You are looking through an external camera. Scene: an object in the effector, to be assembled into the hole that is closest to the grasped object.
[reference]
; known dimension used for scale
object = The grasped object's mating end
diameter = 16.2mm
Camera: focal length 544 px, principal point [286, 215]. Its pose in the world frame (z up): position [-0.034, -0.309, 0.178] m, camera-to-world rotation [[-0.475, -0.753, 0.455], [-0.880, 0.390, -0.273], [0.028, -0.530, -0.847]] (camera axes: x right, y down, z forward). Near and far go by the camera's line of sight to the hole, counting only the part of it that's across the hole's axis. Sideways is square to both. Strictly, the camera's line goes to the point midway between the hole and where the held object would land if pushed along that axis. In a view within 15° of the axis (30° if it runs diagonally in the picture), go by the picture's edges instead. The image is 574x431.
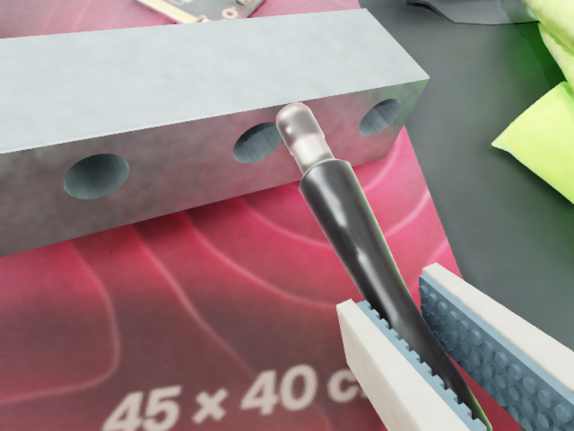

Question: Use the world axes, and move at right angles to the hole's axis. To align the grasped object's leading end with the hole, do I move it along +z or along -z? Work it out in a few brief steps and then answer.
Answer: Move right ≈ -13.5 mm, along [0.00, -0.92, 0.38]
Move farther from the camera ≈ 7.5 mm, along [0.00, -0.38, -0.92]
z: -13.5 × 0.38 + 7.5 × -0.92 = -12.0 mm
=> -z

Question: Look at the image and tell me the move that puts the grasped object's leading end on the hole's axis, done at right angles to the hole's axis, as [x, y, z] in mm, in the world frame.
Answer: [0.0, 9.6, -12.1]

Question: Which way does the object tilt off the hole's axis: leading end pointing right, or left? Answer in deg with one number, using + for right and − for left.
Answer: +7

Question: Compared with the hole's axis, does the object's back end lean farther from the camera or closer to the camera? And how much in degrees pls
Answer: Farther, 6 degrees

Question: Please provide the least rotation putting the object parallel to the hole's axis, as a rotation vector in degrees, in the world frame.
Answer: [0, 8, 4]

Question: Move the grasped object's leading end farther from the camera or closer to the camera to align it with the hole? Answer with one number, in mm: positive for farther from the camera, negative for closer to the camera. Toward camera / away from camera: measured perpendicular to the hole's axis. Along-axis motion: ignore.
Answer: +7.5

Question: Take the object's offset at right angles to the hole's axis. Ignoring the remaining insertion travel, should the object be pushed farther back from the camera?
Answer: Yes.

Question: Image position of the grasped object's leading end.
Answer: [290, 112]

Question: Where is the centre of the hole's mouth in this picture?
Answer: [258, 143]

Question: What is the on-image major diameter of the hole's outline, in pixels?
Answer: 56 px

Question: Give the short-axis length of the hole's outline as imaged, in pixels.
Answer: 33 px

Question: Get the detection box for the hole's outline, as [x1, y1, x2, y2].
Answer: [232, 122, 283, 163]

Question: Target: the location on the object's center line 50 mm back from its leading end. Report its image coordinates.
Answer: [365, 258]

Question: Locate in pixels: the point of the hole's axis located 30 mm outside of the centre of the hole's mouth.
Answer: [304, 215]

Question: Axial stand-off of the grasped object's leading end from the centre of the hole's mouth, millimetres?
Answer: 2.7 mm

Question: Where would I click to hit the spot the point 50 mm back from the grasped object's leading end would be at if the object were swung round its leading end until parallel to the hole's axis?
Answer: [383, 242]

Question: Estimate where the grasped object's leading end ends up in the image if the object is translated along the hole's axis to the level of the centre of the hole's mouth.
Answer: [286, 106]
